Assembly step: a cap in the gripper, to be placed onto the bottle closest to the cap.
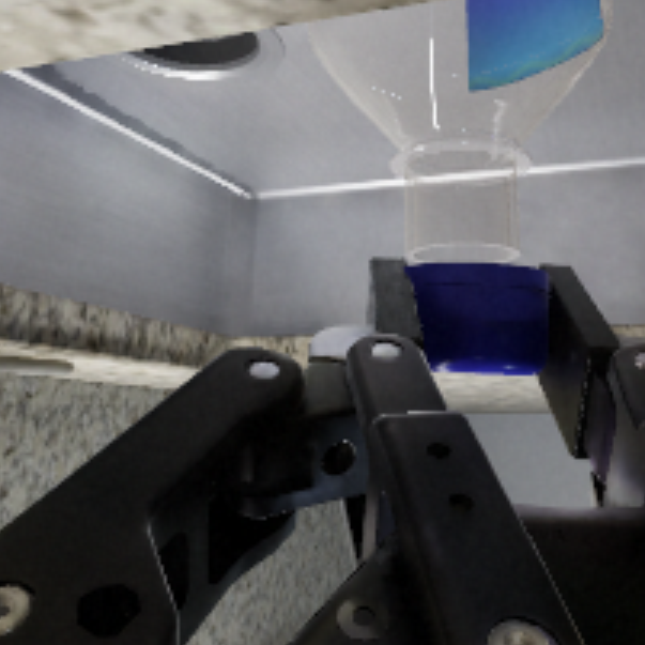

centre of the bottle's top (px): (462, 255)
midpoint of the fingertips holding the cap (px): (464, 301)
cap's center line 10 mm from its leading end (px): (473, 321)
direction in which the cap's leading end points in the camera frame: [0.04, -0.97, 0.24]
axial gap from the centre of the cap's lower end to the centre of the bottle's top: 6.2 mm
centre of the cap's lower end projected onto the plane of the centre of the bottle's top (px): (472, 241)
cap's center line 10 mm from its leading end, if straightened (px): (474, 321)
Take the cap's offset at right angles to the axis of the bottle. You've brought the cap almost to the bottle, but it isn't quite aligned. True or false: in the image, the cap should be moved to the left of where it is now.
True
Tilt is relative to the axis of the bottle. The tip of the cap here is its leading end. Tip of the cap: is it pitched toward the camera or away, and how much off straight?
Toward, 4°
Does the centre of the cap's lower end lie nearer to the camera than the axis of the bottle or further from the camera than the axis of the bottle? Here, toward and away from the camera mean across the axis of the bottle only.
nearer
